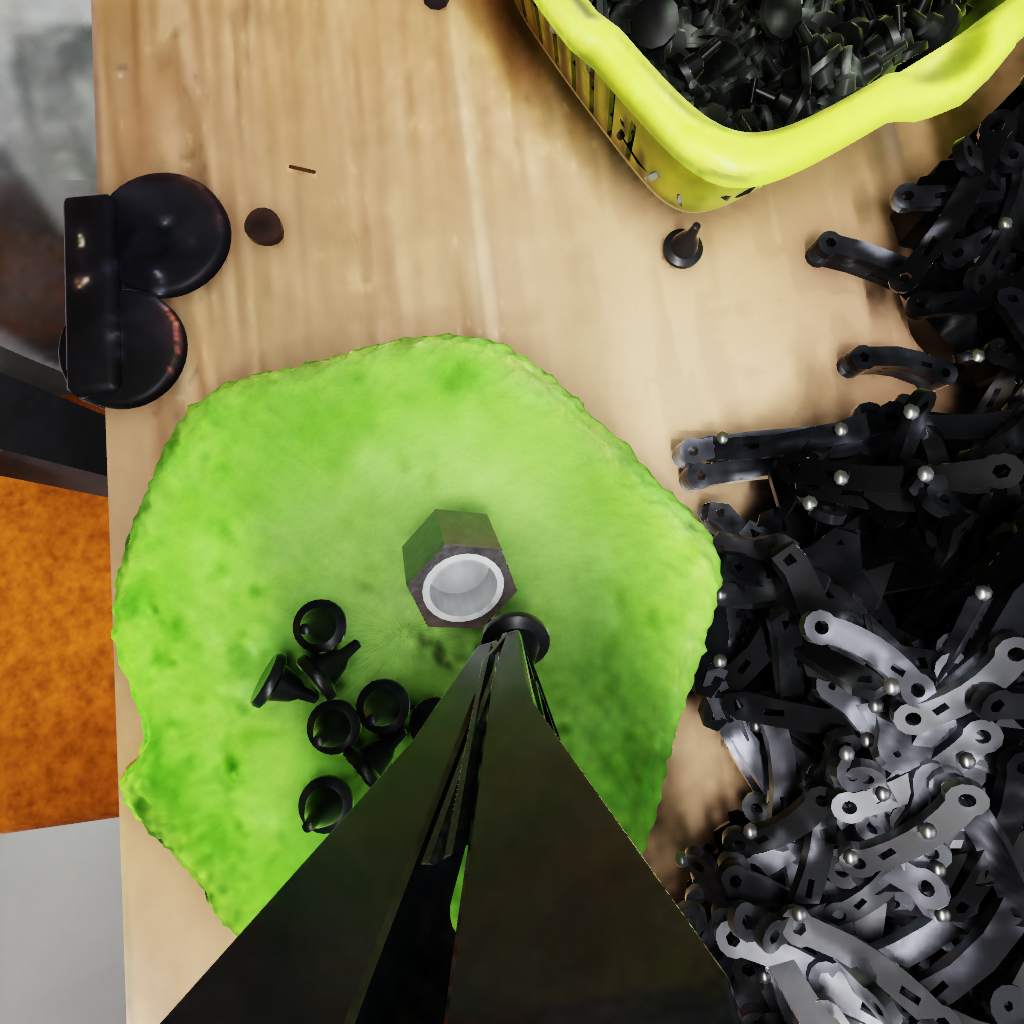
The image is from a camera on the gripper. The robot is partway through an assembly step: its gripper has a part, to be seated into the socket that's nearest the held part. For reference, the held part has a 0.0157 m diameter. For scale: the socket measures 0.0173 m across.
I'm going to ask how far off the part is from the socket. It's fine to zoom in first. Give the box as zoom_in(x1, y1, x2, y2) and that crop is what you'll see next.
zoom_in(380, 480, 630, 730)
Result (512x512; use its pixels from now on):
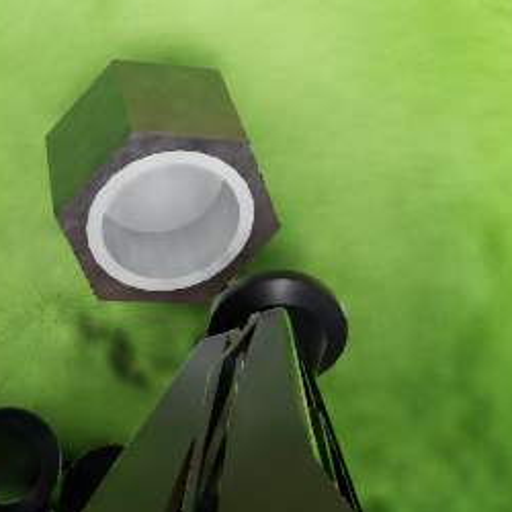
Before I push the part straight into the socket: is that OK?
Not yet. Swing the part's rear end 10.5 degrees to the right and 2.5 degrees away from the viewer, pivoting on its leading end. Shift the part 8.4 mm to the left and 4.8 mm toward the viewer. Then guide it straight in.
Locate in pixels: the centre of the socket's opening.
(171, 223)
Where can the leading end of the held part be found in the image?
(276, 319)
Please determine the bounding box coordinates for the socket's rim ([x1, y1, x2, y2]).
[101, 163, 240, 279]
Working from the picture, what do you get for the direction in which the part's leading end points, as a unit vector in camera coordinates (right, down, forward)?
[-0.05, -0.47, 0.88]
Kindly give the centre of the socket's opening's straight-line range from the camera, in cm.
14.1 cm
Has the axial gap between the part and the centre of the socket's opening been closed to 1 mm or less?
No
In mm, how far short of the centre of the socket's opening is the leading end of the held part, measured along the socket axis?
17.2 mm
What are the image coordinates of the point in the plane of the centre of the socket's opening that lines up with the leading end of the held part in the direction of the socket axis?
(244, 231)
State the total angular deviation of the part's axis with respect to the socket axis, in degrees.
10.8
